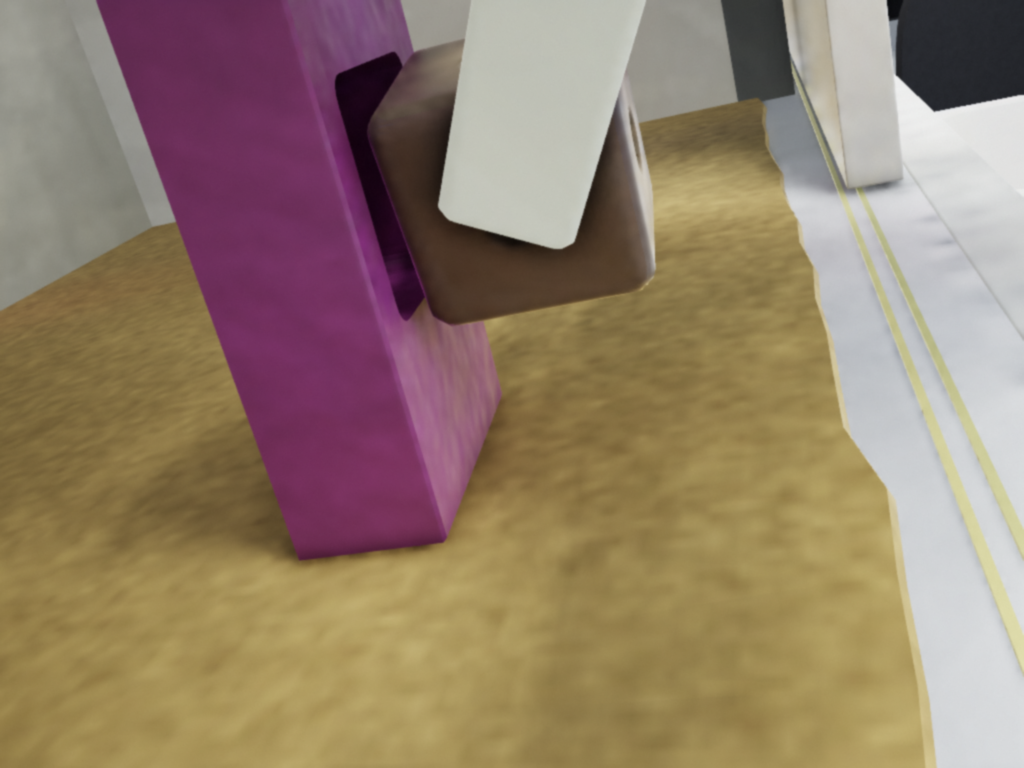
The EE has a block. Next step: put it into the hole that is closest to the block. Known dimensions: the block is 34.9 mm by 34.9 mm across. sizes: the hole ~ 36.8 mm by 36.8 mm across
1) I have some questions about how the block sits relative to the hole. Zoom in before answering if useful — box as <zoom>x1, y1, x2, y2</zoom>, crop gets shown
<zoom>250, 0, 730, 480</zoom>
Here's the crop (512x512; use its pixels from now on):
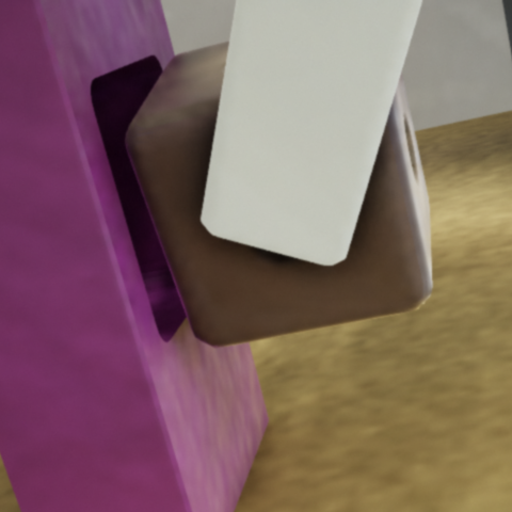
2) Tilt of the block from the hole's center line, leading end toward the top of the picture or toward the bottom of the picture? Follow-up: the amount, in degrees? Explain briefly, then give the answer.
Leading end at (179, 201)
30 mm back along its center line: (377, 157)
If it were straight, that would be at (377, 159)
The difference has a component of 2.9 px toward the top of the picture
At about 7.19 px/mm, that's 2.9 / 7.19 = 0.4 mm
Its rear end leans asin(0.4 / 30) = 1° that way, so its leading end points toward the bottom of the picture
Answer: Down, 1°
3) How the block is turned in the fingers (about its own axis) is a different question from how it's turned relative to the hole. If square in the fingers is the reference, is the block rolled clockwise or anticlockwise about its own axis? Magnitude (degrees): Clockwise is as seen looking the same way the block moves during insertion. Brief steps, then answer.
Across its leading end, its midline runs from (141, 92) to (213, 299)
Square in the fingers, that would run from (143, 89) to (211, 303)
So it's rolled about 4° anticlockwise
Answer: Anticlockwise, 4°
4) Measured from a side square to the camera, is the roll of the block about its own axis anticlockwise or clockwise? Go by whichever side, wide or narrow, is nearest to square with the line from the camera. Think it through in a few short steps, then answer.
Across its leading end, its midline runs from (141, 92) to (213, 299)
Square to the camera, that would run from (152, 86) to (205, 312)
So it's rolled about 20° anticlockwise
Answer: Anticlockwise
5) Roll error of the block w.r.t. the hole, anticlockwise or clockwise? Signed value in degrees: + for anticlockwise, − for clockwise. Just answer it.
11
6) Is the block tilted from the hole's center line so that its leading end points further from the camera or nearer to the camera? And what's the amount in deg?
0°
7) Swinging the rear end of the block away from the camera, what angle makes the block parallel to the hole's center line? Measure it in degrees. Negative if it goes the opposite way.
0
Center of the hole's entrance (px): (160, 192)
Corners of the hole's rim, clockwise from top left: (85, 81), (158, 52), (216, 274), (163, 349)
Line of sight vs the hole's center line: 73°
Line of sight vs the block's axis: 74°
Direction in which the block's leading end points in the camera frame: [-0.96, 0.17, 0.23]
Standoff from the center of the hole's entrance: 2.5 mm
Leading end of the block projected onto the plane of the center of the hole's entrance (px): (163, 204)
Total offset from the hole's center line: 1.9 mm
